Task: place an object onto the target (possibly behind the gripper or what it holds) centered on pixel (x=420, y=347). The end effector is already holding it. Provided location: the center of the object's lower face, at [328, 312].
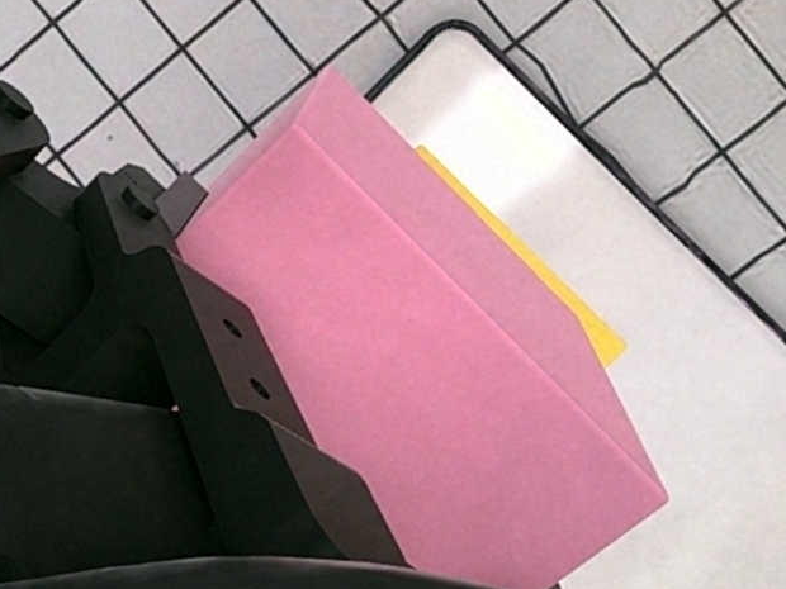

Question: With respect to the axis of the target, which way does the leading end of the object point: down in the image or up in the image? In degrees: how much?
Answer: 15° up
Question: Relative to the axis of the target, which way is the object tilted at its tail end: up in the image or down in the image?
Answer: down
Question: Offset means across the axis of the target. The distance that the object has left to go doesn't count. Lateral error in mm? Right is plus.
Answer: -21.5 mm
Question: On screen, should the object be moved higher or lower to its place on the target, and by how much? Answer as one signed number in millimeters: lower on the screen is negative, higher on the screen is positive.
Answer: -12.1 mm
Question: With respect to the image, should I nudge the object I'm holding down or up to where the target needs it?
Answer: down
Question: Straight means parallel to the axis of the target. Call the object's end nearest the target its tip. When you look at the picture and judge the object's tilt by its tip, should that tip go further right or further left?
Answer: The tip should go further left.
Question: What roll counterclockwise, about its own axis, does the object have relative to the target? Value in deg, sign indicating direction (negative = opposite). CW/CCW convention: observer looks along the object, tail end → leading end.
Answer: -1
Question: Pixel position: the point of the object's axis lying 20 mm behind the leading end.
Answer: [321, 349]
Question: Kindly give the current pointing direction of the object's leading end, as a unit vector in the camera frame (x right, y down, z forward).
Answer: [0.11, -0.32, 0.94]
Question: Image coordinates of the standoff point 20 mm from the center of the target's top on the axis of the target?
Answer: [426, 357]
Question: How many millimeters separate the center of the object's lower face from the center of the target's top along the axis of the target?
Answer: Unclear when looking along the axis: probably 26 to 52 mm. A side view would help.
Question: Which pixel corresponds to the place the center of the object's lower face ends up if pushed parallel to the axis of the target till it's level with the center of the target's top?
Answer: [333, 297]
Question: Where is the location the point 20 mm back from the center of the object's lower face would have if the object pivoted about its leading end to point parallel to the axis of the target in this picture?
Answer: [325, 321]
